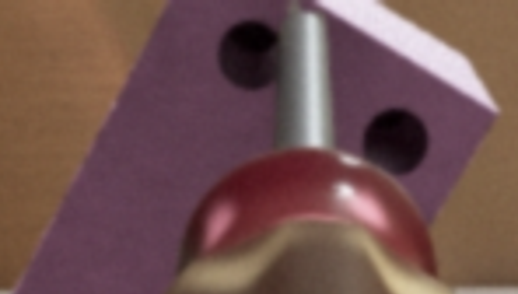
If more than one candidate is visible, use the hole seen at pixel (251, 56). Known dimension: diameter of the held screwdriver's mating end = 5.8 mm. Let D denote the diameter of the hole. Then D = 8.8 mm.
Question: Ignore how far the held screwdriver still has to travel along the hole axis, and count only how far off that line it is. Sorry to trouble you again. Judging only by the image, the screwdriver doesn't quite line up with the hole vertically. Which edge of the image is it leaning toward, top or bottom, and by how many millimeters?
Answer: Top, 6 mm
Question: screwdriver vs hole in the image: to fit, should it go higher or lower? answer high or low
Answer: low
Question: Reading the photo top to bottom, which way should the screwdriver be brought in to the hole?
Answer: Toward the bottom
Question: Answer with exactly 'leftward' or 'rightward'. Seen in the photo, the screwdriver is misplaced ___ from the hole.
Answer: rightward
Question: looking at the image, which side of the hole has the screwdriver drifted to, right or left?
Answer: right
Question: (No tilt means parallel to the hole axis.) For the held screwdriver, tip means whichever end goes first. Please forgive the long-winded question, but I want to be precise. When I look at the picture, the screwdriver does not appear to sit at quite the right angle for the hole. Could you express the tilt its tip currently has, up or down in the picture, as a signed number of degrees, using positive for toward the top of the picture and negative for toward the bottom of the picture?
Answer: +3.9°
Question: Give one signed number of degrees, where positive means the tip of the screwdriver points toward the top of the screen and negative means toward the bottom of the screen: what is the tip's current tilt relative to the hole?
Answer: 3.9
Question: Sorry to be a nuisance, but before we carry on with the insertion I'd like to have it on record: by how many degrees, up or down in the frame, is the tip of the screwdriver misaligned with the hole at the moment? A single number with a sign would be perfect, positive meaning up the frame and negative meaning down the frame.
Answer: +3.9°
